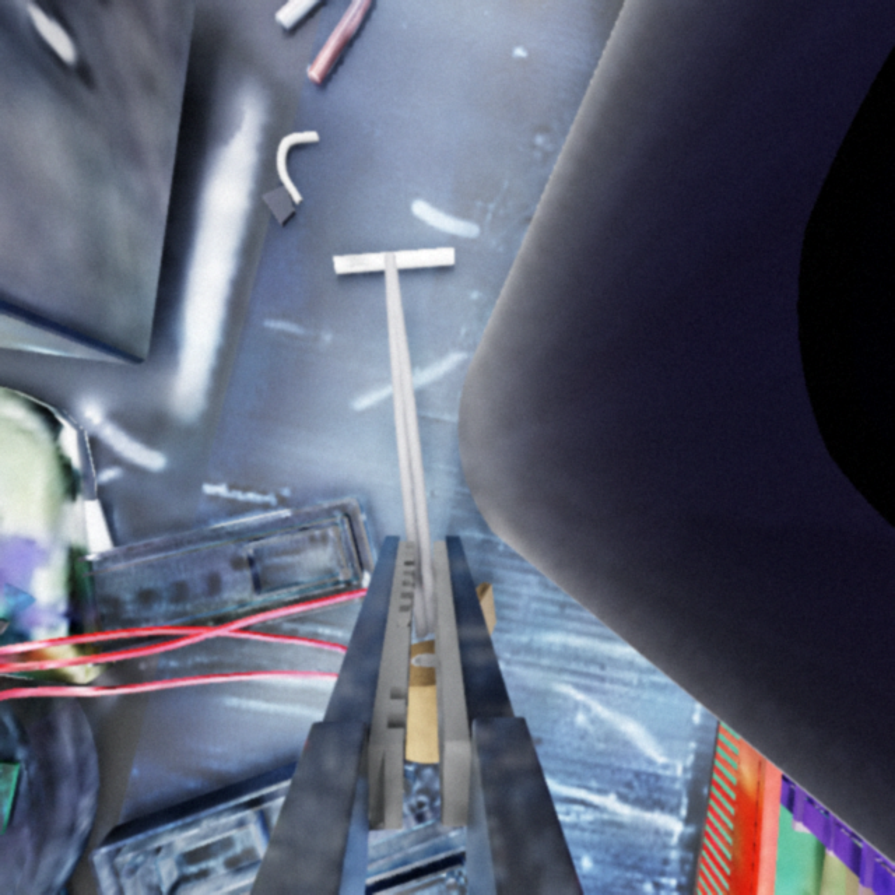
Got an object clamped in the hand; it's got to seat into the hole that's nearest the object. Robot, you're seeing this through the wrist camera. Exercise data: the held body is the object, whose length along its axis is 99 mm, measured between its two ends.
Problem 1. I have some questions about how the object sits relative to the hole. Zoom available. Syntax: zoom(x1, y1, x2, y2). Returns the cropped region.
zoom(360, 480, 580, 700)
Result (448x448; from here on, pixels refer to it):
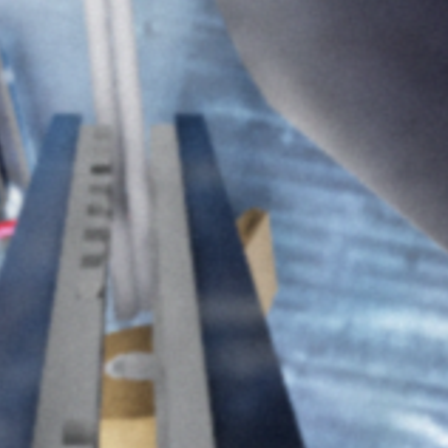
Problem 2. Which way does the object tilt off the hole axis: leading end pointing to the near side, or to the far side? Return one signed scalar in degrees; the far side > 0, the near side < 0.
-1
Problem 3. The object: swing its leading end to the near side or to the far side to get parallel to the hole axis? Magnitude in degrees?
Far side, 1 degree
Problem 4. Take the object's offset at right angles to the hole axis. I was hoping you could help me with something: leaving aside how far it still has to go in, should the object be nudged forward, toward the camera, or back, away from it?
forward
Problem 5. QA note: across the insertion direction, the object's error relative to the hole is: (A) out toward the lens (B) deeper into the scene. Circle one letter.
B
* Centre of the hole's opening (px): [144, 365]
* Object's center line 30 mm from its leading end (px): [114, 69]
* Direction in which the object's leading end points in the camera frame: [0.11, 0.99, -0.08]
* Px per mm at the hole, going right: 9.0
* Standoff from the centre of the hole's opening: 2 mm
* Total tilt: 1 degree
